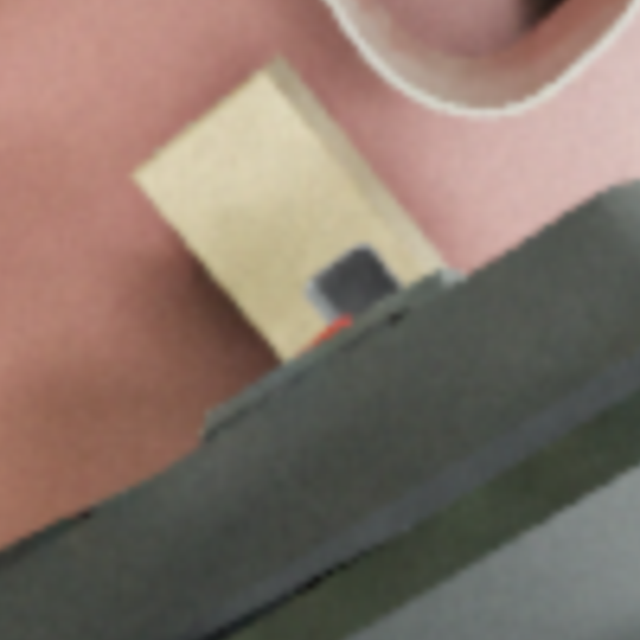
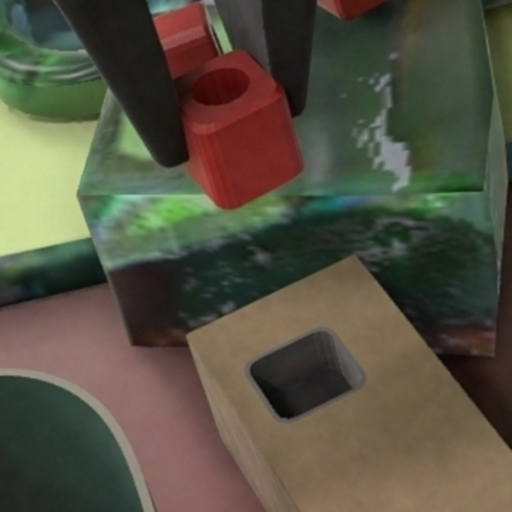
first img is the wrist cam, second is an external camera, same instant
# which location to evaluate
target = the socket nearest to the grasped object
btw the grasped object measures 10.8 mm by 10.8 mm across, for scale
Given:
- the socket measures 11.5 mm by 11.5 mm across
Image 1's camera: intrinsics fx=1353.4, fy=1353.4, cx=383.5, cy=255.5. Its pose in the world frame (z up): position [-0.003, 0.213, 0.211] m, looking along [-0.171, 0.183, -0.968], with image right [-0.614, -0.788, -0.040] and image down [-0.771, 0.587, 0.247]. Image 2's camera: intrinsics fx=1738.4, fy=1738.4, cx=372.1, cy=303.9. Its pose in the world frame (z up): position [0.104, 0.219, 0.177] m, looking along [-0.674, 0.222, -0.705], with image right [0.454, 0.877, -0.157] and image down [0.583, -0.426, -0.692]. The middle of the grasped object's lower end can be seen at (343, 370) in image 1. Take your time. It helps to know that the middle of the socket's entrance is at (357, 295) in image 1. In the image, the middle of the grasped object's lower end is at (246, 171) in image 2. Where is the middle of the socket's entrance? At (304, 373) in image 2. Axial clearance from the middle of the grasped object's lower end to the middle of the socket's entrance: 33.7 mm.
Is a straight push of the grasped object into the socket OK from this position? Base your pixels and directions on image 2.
No. Turn the grasped object 3.5 deg clockwise, as seen from its rear end. Then guide it straight in.
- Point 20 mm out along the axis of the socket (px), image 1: (349, 337)
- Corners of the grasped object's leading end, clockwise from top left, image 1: (280, 366), (346, 310), (405, 374), (339, 428)
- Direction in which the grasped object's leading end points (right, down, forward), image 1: [0.02, -0.25, 0.97]
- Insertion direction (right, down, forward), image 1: [0.04, -0.25, 0.97]
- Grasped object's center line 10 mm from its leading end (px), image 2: (224, 101)
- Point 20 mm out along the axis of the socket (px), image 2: (272, 259)
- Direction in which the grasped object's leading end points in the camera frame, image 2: [0.17, 0.69, 0.70]
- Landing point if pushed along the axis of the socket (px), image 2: (303, 375)
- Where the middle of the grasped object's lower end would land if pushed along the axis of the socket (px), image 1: (359, 294)
